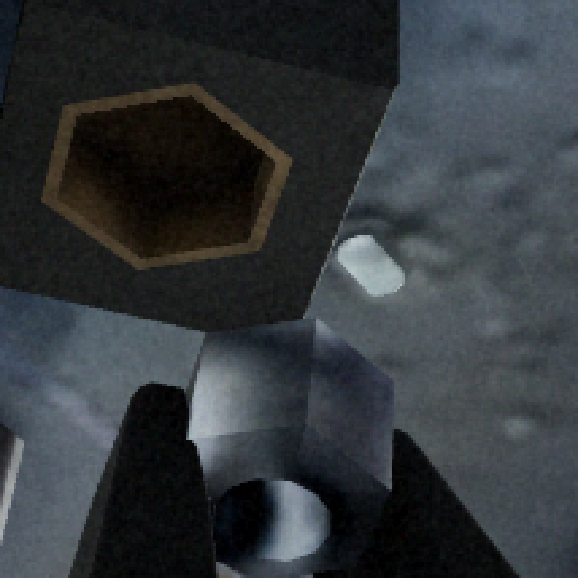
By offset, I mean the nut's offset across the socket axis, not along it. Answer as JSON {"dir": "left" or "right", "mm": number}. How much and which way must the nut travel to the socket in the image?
{"dir": "left", "mm": 11.2}
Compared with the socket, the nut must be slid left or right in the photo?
Left
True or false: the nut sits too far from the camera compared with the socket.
True
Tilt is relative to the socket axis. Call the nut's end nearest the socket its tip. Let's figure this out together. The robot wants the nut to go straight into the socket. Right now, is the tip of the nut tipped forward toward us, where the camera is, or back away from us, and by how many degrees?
Back away from us, 5 degrees.
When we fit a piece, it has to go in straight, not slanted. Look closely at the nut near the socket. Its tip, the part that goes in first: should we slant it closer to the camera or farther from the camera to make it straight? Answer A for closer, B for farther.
A
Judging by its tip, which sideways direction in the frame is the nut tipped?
Right
